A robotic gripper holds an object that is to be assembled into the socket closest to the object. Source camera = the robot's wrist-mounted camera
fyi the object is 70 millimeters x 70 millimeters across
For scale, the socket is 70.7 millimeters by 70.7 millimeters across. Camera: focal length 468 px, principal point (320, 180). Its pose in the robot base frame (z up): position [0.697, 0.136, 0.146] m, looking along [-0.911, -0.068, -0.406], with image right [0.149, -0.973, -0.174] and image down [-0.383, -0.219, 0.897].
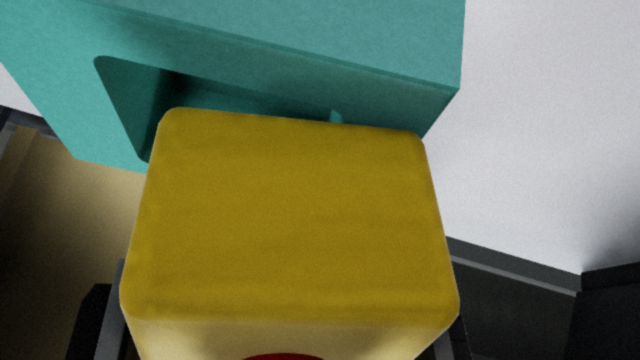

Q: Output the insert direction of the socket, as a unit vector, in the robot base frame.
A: [0.00, 0.00, -1.00]

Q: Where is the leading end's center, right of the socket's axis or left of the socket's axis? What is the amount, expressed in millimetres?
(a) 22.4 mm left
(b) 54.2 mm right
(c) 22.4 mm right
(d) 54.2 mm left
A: c

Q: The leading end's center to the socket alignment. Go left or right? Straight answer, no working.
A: Left

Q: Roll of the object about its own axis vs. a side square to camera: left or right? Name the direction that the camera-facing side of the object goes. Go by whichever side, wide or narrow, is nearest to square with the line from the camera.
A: Right

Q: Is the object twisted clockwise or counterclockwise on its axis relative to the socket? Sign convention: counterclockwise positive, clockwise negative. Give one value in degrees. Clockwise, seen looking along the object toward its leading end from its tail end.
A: -1

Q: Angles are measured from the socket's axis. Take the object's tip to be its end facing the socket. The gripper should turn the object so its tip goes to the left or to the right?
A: So the tip goes to the right.

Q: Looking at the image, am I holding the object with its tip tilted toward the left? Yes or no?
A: Yes

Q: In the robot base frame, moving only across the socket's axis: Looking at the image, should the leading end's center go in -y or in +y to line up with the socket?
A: +y

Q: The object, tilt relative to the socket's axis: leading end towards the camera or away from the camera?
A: Away

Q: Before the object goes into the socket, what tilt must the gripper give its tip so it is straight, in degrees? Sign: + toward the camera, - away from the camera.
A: +16°

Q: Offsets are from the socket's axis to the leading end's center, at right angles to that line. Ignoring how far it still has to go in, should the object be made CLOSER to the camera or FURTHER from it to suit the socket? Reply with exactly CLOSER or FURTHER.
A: FURTHER

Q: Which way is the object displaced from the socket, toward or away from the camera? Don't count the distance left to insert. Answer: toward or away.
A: toward

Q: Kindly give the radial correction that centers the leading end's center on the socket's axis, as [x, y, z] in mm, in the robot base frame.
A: [-5.9, 23.0, 0.0]

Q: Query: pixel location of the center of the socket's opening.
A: (224, 142)

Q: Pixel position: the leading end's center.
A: (284, 188)

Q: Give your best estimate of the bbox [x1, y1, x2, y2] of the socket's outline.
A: [86, 50, 347, 200]

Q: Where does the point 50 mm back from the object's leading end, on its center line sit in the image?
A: (281, 347)

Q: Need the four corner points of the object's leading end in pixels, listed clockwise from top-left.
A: (170, 101), (417, 127), (358, 245), (182, 234)

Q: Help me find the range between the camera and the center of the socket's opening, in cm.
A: 16.2 cm

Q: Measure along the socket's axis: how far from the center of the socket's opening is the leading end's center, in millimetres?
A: 14.0 mm

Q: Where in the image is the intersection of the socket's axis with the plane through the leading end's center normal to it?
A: (213, 179)

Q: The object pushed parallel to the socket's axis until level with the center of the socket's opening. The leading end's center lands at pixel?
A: (292, 149)

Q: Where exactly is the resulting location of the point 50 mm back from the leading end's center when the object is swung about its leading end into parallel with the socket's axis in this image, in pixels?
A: (246, 353)
